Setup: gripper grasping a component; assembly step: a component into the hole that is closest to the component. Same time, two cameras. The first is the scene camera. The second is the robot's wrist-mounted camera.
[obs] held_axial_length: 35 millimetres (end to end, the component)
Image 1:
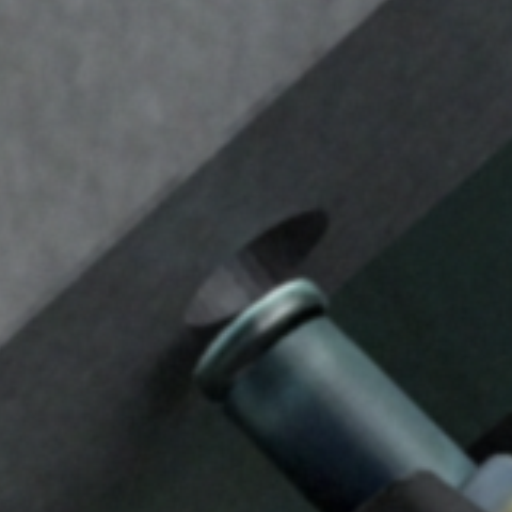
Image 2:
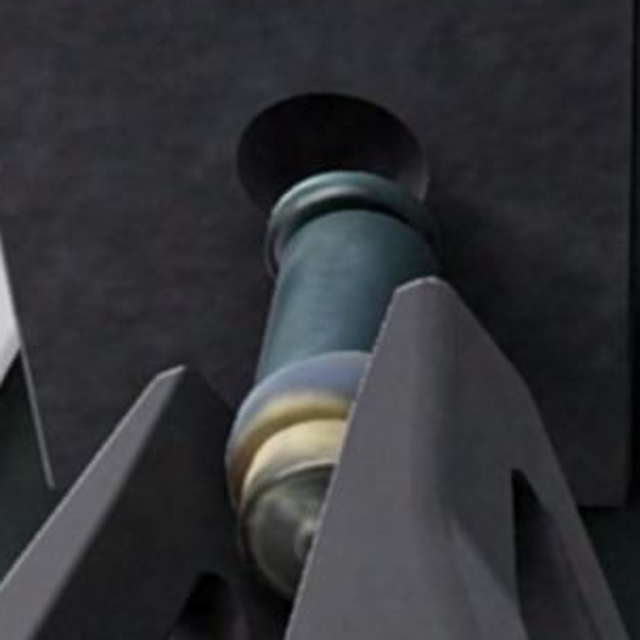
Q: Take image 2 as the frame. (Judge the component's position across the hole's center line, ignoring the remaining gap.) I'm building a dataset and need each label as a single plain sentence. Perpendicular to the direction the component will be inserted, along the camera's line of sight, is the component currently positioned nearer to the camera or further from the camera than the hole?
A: It is positioned further from the camera.
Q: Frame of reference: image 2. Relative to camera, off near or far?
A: Far
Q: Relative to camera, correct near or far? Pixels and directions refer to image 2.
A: Near
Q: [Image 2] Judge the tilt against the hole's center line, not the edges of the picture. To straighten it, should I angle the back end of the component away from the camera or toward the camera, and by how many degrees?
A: Away from the camera, 5 degrees
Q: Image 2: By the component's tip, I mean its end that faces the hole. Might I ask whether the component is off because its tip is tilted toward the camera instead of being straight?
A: No
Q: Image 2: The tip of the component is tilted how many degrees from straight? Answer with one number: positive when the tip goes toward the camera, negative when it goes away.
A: -5°
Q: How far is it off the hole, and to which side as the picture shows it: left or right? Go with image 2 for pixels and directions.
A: 2 mm to the right
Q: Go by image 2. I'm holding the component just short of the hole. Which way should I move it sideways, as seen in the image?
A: Left.
